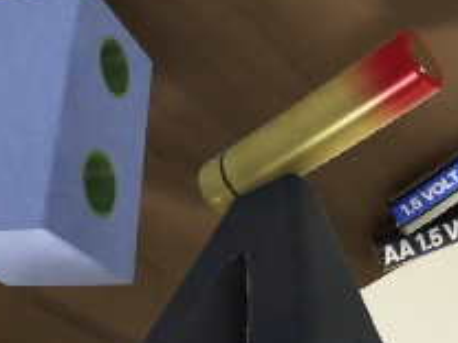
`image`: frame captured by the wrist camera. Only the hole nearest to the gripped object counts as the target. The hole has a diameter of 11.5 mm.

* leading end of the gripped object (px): (216, 191)
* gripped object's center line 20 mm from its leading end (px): (301, 139)
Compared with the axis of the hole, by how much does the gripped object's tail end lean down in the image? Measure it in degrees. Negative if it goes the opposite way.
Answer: -19
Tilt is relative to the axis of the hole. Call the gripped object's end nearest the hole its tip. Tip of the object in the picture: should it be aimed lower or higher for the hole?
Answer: higher
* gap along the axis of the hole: 22 mm
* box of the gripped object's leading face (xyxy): [194, 165, 237, 218]
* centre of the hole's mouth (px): (100, 183)
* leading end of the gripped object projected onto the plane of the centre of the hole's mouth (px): (105, 203)
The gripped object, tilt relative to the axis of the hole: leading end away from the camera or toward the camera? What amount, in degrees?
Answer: away, 21 degrees
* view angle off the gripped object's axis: 52 degrees
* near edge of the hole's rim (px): (84, 184)
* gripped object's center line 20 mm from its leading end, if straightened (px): (329, 175)
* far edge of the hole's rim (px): (114, 182)
